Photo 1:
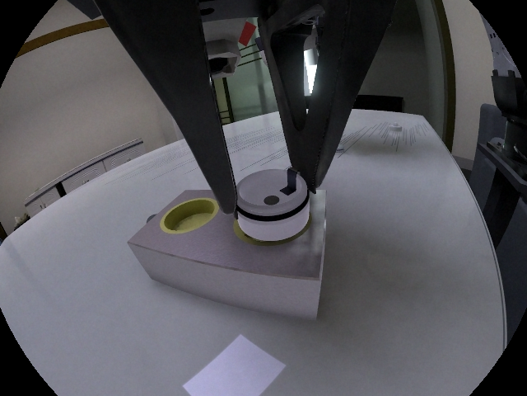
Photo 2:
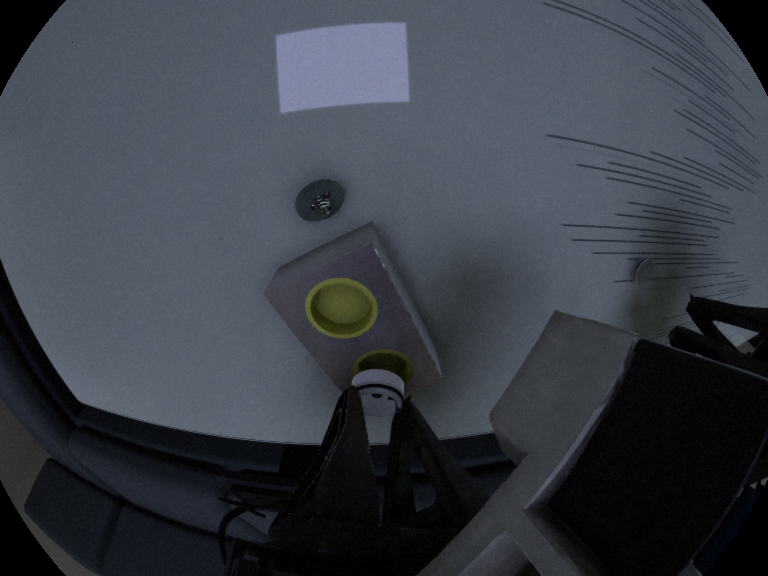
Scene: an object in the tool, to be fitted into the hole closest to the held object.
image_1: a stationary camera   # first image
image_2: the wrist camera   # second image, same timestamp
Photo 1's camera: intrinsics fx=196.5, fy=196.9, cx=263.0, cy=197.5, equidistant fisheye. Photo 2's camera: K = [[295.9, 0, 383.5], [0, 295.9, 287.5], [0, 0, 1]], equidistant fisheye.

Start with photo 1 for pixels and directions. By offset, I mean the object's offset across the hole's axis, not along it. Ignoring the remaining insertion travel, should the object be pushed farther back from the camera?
Yes.

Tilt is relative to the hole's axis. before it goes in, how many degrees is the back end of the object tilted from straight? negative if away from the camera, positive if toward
+7.7°

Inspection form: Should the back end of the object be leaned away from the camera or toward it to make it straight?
The back end should be leaned 7.7° away from the camera.

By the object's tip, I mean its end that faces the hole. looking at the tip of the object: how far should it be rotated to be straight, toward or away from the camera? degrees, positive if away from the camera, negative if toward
-7.7°

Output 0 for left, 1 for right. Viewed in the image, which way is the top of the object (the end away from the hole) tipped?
1

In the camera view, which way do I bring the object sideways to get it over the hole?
To the left

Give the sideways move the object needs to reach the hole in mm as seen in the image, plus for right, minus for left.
-1 mm

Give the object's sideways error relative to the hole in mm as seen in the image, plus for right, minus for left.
+1 mm
